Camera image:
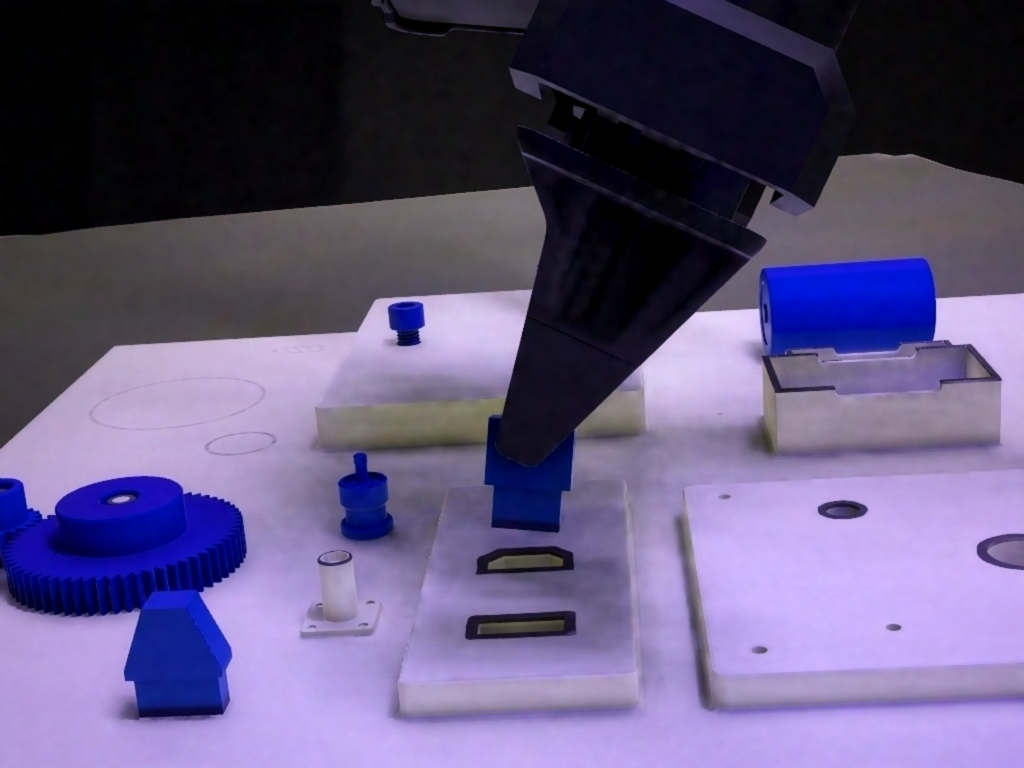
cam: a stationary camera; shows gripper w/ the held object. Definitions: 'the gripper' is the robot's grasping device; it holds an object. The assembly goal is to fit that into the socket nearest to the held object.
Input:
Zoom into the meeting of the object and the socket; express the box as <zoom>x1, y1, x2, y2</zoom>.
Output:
<zoom>450, 410, 630, 590</zoom>
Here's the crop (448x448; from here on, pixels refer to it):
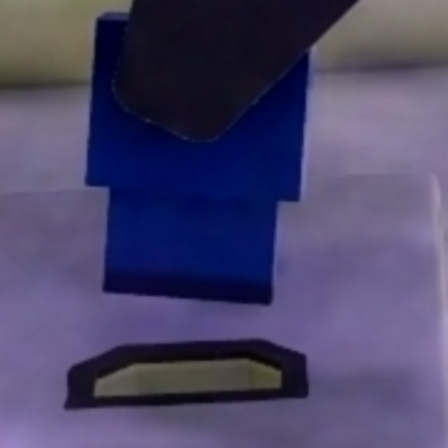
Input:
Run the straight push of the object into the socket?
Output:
Not yet. Tilt the object's top 8.1° left and 13.8° towards the camera, pivoting on its leading end. Then guide it straight in.
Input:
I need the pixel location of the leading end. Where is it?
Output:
(189, 293)
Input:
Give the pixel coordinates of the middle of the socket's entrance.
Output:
(188, 372)
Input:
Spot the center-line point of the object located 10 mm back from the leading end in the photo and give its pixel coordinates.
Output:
(196, 191)
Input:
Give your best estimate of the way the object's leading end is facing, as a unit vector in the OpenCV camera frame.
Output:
[-0.07, 1.00, 0.05]
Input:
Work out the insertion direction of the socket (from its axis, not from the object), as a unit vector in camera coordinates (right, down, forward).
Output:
[0.07, 0.96, 0.28]
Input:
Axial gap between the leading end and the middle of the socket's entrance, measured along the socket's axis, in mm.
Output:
8.3 mm
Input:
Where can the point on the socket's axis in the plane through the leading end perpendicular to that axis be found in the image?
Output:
(182, 294)
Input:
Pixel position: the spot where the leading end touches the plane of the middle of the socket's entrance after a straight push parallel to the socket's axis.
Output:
(195, 372)
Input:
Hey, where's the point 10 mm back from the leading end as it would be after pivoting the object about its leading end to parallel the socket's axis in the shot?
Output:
(182, 197)
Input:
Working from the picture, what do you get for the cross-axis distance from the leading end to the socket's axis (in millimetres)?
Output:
0.7 mm
